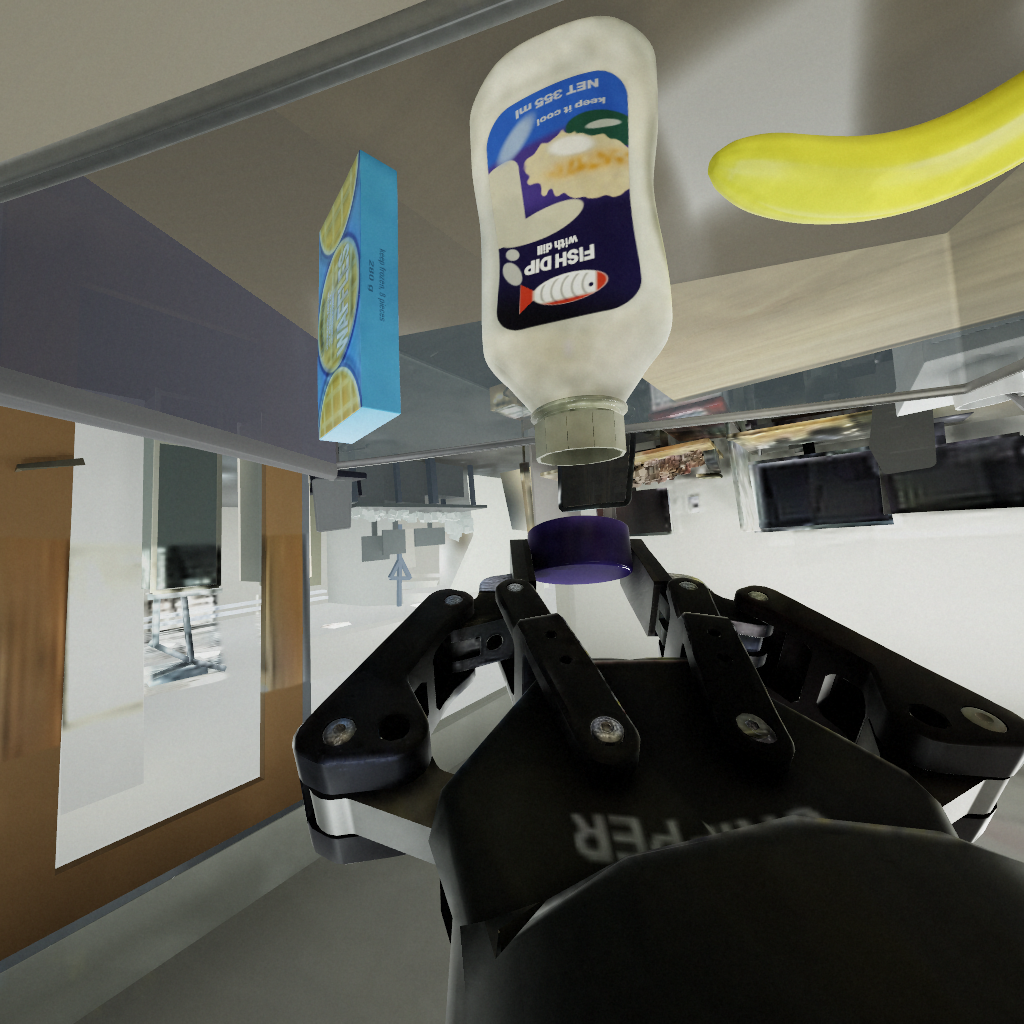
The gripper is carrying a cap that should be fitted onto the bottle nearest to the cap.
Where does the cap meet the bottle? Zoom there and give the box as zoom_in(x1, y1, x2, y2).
zoom_in(460, 400, 680, 620)
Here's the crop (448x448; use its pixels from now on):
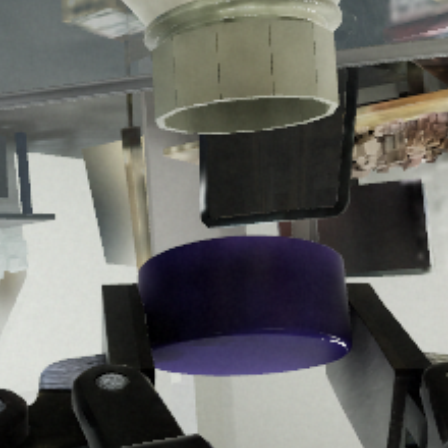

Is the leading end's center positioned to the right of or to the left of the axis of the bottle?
left

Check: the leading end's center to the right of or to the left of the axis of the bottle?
left

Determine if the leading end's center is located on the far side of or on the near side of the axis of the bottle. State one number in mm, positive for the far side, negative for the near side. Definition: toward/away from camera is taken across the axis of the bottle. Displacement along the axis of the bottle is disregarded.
-0.7

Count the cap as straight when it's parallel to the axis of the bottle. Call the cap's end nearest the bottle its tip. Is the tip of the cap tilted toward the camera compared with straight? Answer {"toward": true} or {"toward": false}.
{"toward": false}

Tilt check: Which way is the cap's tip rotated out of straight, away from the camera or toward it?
The tip is rotated 16° away from the camera.

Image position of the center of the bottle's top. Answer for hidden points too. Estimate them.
x=245, y=117

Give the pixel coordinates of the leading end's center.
x=236, y=269

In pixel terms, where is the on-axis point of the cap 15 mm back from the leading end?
x=242, y=344

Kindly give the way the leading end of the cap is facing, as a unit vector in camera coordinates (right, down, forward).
[-0.02, -0.94, 0.34]

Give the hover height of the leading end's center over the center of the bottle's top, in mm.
30.4 mm

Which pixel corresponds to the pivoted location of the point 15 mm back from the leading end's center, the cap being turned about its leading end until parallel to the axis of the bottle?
x=242, y=345

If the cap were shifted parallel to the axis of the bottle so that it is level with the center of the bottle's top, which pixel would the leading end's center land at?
x=226, y=118
